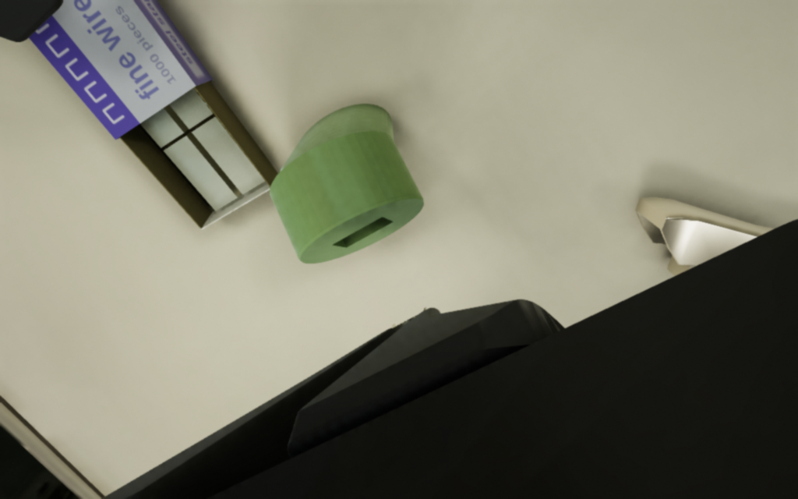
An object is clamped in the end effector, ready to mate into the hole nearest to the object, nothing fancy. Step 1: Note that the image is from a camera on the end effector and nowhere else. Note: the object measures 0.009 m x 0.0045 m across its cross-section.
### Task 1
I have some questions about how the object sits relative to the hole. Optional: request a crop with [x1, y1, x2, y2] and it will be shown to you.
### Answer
[280, 170, 510, 400]
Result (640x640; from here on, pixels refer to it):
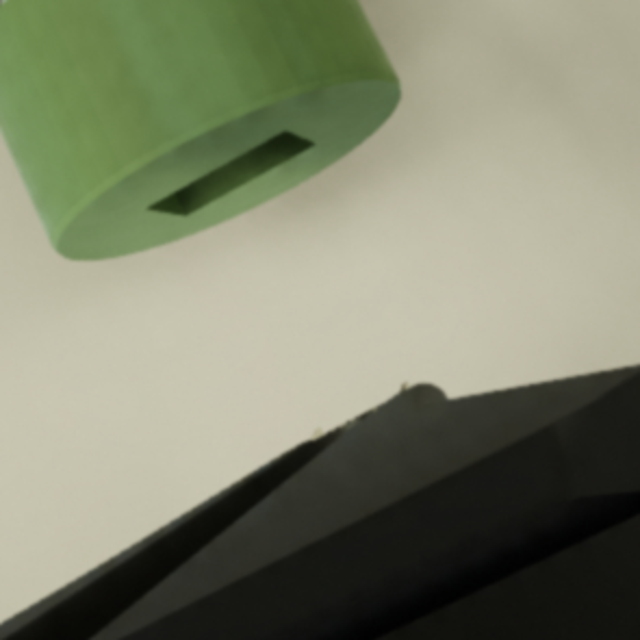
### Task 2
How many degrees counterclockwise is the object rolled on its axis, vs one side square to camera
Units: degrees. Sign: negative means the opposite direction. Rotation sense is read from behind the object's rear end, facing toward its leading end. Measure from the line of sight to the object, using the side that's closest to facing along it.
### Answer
12.6
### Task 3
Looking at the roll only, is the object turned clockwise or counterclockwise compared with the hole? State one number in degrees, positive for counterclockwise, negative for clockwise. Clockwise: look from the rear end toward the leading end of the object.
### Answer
-2.1
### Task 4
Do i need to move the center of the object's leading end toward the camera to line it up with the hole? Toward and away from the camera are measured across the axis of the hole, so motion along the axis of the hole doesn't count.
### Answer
No
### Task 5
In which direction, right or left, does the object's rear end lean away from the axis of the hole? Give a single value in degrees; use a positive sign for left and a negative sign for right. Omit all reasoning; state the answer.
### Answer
-3.4
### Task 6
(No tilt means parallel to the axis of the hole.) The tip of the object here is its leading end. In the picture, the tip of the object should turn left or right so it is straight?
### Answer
right
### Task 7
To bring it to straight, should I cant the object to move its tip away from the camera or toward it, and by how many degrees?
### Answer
Tip away from the camera, 11.0°
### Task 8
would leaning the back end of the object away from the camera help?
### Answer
no
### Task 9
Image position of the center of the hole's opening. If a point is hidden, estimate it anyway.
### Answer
(233, 175)
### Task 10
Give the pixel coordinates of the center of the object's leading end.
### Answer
(358, 412)
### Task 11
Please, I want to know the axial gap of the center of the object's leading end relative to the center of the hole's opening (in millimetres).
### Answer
23.8 mm
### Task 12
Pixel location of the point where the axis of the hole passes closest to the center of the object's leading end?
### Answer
(349, 418)
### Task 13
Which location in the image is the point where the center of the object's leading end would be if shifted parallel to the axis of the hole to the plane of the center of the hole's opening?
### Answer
(237, 160)
